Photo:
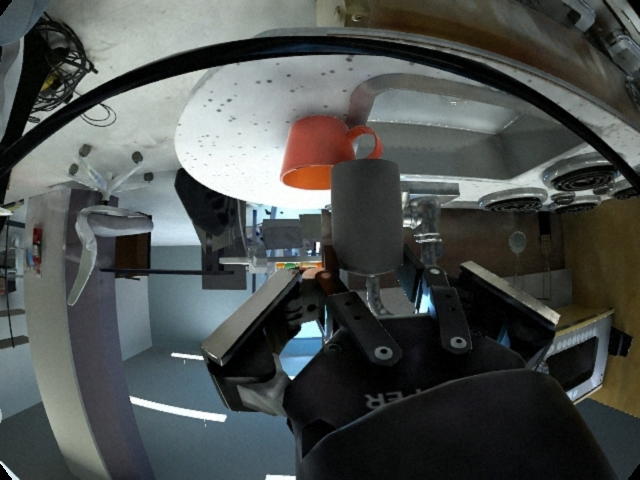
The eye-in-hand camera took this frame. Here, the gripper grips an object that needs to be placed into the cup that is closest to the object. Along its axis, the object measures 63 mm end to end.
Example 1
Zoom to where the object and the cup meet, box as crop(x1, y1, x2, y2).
crop(240, 40, 530, 330)
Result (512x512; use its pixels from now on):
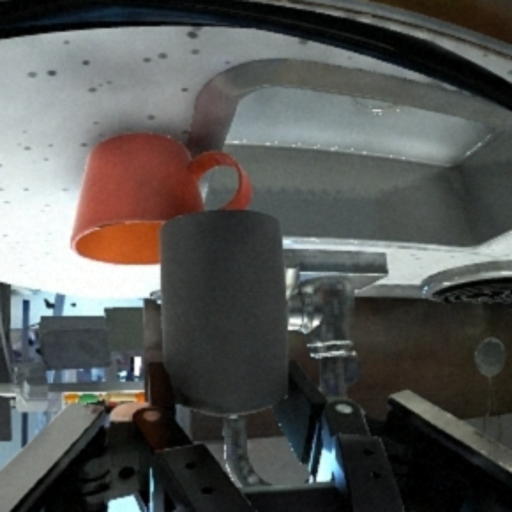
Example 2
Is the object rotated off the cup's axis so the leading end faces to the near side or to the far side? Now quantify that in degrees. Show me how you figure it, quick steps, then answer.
If it were straight, the object would be seen about 70° from end-on
It's seen about 74° from end-on
Its rear end leans 74 - 70 = 4° to the far side, so its leading end points to the near side
Answer: Near side, 4 deg
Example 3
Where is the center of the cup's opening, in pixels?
x=141, y=246
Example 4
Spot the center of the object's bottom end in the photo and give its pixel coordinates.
x=219, y=228
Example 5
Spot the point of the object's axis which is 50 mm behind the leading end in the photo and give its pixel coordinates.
x=227, y=371
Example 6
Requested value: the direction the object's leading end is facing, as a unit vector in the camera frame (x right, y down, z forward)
[-0.03, -1.00, 0.03]
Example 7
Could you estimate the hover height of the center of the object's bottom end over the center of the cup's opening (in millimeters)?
3.4 mm
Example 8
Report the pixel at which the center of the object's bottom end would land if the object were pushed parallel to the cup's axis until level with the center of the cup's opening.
x=219, y=219
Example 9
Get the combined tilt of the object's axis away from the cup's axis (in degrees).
4 deg
